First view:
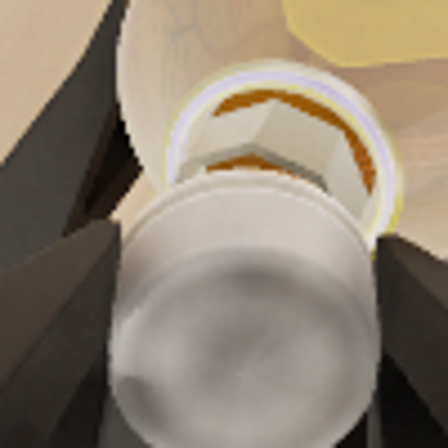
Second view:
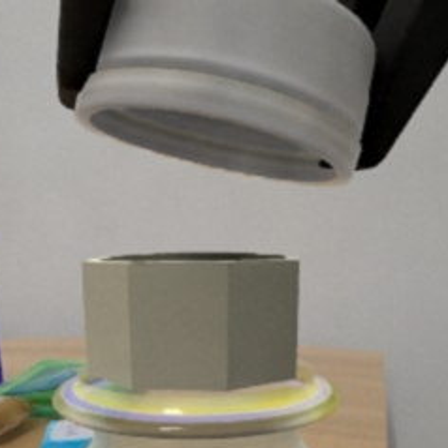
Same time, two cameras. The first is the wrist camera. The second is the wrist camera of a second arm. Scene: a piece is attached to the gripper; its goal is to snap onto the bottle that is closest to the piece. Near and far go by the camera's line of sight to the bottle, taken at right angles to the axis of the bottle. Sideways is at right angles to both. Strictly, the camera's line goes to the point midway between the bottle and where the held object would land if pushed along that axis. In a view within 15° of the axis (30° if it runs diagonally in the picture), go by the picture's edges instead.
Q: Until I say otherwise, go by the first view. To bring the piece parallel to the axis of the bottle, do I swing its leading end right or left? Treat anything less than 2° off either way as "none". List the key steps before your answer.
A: Leading end at (243, 288)
10 mm back along its center line: (244, 336)
If it were straight, that would be at (220, 335)
The difference has a component of 21.4 px right
At about 9.38 px/mm, that's 21.4 / 9.38 = 2.3 mm
Its back end leans asin(2.3 / 10) = 13° that way, so its leading end points left
So: right
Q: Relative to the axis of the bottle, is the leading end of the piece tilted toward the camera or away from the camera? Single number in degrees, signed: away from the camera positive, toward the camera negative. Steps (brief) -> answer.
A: Leading end at (243, 288)
10 mm back along its center line: (244, 336)
If it were straight, that would be at (220, 335)
The difference has a component of 8.6 px toward the camera
At about 7.76 px/mm, that's 8.6 / 7.76 = 1.1 mm
Its back end leans asin(1.1 / 10) = 6° that way, so its leading end points away from the camera
So: 6
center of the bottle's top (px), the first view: (252, 232)
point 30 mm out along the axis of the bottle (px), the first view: (180, 372)
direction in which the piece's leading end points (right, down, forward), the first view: [-0.06, -0.36, 0.93]
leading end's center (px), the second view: (212, 146)
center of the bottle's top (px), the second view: (194, 256)
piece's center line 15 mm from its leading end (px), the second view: (244, 25)
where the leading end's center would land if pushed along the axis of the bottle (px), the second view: (214, 255)
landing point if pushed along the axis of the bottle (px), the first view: (269, 236)
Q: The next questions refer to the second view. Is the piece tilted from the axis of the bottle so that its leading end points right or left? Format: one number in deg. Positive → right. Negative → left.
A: -14
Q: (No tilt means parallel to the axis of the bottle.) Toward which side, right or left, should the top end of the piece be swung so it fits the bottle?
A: left
